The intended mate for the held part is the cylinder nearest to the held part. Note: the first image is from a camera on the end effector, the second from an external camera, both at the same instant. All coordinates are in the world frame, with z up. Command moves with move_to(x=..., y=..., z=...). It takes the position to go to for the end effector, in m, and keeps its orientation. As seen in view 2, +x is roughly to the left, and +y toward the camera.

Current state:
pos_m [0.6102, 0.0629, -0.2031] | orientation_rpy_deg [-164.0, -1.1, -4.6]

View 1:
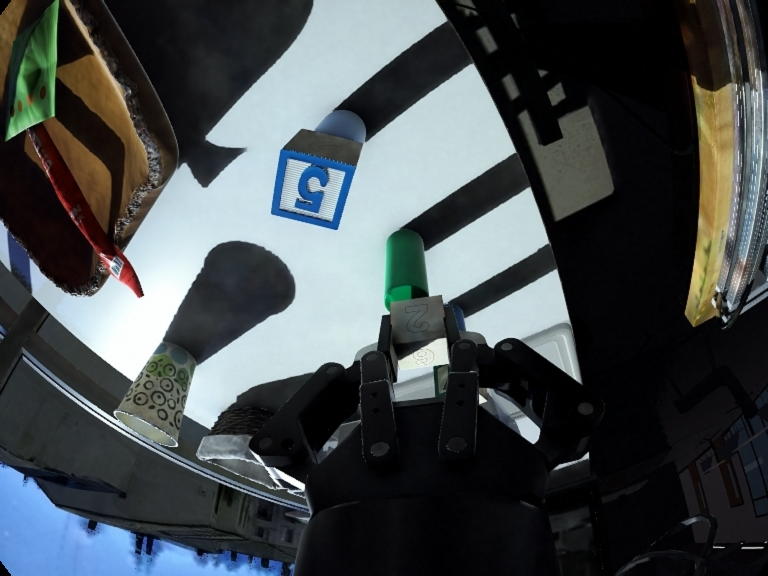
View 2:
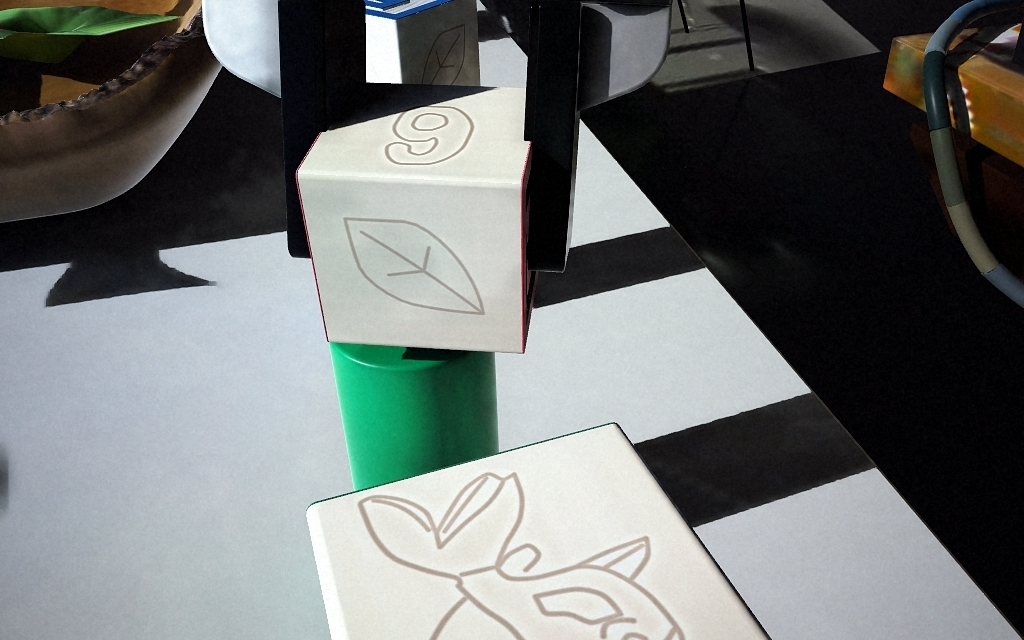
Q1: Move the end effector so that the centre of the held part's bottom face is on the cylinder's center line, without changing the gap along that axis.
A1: move_to(x=0.6165, y=0.0593, z=-0.2031)

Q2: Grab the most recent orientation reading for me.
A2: [-164.0, -1.1, -4.6]
